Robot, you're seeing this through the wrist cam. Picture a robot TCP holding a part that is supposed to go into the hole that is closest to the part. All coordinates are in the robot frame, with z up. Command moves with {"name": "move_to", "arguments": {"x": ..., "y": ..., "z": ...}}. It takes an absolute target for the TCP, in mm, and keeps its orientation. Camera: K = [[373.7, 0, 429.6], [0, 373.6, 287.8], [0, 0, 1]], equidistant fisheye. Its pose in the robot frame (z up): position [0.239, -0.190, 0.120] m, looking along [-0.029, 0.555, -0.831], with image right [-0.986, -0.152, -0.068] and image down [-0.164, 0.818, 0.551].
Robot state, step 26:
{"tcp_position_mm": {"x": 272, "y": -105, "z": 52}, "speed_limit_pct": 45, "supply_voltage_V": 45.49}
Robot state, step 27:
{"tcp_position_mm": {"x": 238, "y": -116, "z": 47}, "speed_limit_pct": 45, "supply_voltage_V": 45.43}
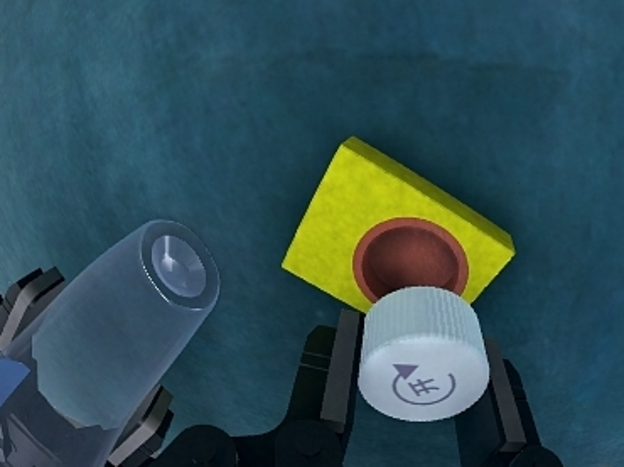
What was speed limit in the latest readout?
45%

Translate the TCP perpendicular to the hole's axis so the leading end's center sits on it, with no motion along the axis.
{"name": "move_to", "arguments": {"x": 244, "y": -117, "z": 47}}

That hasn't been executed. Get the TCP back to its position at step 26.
{"name": "move_to", "arguments": {"x": 272, "y": -105, "z": 52}}

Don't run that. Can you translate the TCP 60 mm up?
{"name": "move_to", "arguments": {"x": 238, "y": -116, "z": 107}}
